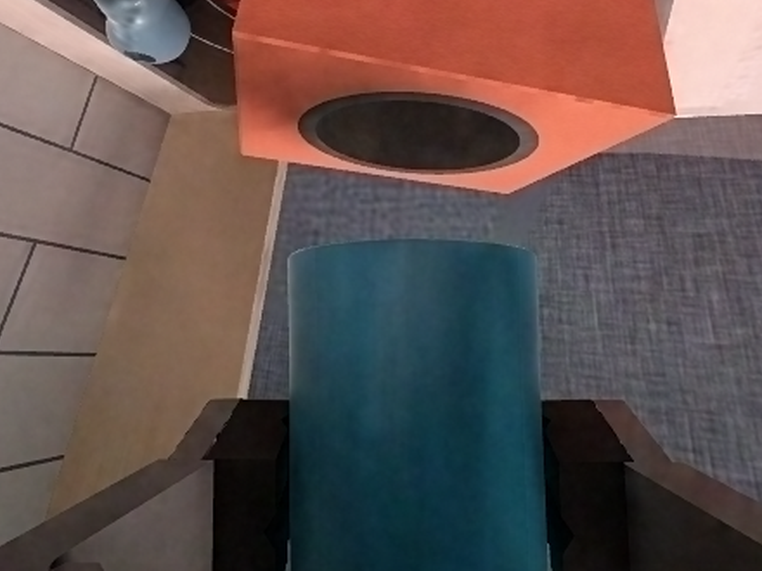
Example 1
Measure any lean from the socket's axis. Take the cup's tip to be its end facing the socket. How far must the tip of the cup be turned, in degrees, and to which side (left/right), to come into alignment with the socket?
5 degrees, right
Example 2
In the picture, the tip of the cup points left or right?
left
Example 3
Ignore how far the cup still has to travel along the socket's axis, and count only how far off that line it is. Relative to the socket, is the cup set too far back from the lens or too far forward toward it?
Too far forward toward the lens, 10.7 mm.
